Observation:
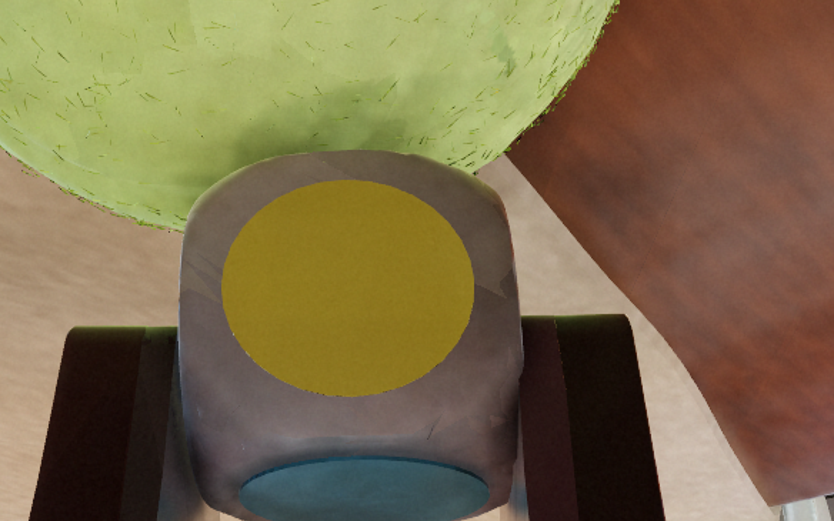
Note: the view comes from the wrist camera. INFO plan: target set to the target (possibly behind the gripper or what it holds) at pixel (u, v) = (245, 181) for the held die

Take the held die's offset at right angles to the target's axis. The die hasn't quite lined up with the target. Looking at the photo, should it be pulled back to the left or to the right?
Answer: It should be pulled back to the left.
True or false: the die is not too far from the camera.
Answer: True
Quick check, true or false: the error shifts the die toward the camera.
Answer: True
